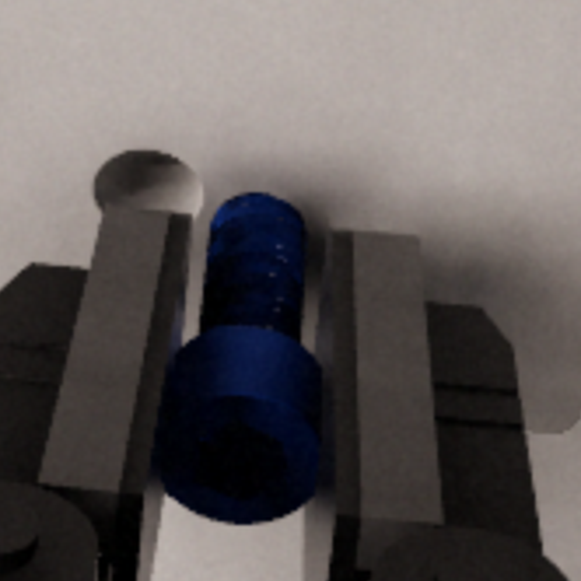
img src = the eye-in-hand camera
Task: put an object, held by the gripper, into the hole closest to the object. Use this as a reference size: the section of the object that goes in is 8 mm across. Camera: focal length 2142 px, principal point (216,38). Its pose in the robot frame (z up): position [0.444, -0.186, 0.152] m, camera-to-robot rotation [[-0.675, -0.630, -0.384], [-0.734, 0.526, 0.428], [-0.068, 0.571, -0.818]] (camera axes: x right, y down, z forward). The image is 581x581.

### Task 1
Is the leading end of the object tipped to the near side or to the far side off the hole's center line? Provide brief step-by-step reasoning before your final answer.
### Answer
If it were straight, the object would be seen about 40° from end-on
It's seen about 36° from end-on
Its tail end leans 40 - 36 = 4° to the near side, so its leading end points to the far side
Final answer: far side
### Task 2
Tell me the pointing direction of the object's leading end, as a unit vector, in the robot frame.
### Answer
[-0.05, 0.05, -1.00]
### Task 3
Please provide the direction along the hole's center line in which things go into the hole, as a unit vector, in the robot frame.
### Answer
[0.00, 0.00, -1.00]
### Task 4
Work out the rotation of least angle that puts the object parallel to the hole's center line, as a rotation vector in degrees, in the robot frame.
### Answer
[-3, -3, 0]
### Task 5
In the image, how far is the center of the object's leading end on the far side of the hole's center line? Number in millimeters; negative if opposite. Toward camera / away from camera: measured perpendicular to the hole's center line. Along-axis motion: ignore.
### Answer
1.1
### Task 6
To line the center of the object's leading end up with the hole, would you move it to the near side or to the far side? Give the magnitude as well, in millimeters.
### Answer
near side, 1.1 mm
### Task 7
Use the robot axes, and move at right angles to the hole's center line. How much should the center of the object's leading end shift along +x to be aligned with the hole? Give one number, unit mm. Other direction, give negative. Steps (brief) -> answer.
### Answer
Move right ≈ -9.4 mm, along [-0.74, -0.67, 0.00]
Move to the far side ≈ -1.1 mm, along [-0.67, 0.74, 0.00]
x: -9.4 × -0.74 + -1.1 × -0.67 = 7.7 mm
Final answer: 7.7
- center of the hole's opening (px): (148,193)
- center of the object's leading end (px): (258,228)
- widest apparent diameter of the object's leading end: 98 px
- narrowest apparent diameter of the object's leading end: 79 px
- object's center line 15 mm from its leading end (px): (249,344)
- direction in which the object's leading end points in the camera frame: [0.07, -0.52, 0.85]
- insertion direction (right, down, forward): [0.07, -0.57, 0.82]
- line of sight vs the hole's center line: 39°
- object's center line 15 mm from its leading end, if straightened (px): (248,354)
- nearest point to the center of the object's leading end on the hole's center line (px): (146,205)
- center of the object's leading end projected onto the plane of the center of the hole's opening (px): (259,216)
